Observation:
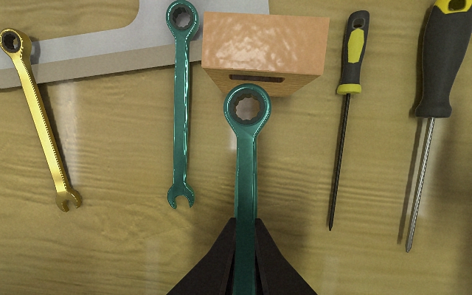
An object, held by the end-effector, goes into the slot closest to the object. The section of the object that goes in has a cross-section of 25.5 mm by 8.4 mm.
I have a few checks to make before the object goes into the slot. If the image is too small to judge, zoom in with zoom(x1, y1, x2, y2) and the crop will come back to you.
zoom(130, 20, 380, 270)
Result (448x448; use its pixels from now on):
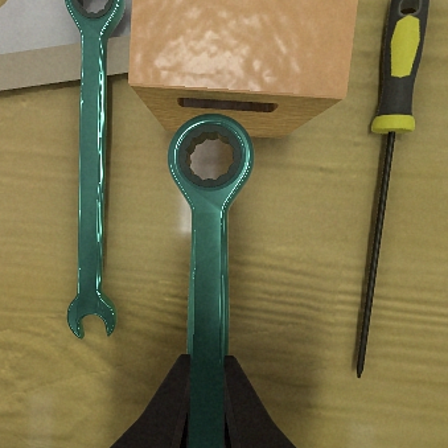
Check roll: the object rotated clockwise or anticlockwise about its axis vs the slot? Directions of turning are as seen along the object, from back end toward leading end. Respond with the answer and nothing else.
anticlockwise
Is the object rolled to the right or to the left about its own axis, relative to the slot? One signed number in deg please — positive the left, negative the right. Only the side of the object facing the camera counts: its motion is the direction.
7
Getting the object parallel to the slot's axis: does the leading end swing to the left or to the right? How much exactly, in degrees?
4° right
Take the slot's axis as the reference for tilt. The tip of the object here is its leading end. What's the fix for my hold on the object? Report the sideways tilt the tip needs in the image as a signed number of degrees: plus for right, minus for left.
4°
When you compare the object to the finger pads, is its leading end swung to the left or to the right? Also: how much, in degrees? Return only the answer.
0°
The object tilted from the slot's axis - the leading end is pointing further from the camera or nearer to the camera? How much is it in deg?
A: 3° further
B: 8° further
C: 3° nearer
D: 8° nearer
B
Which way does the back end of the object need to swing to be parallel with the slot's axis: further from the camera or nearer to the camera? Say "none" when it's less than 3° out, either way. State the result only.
further
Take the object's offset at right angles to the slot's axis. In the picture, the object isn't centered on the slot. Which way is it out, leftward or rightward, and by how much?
Leftward, 4.2 mm
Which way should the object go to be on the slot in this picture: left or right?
right
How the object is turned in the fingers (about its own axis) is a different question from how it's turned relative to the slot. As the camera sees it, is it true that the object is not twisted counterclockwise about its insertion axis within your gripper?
No
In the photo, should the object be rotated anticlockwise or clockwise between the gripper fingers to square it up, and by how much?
It should be rotated 6° clockwise between the fingers.
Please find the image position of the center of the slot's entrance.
[226, 105]
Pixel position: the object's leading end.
[211, 116]
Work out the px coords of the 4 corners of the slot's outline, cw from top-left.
[175, 97], [280, 103], [272, 112], [179, 106]
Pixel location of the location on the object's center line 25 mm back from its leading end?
[210, 199]
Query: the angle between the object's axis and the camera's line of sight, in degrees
71
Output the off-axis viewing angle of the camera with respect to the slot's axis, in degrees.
78
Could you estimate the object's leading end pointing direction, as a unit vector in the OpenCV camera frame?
[0.02, -1.00, 0.02]
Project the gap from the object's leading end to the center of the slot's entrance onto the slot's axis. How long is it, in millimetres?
4.1 mm
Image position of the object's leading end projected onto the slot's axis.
[225, 119]
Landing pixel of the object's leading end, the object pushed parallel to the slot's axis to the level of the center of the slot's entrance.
[212, 101]
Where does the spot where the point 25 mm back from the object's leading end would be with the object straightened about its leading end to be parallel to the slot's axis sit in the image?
[205, 200]
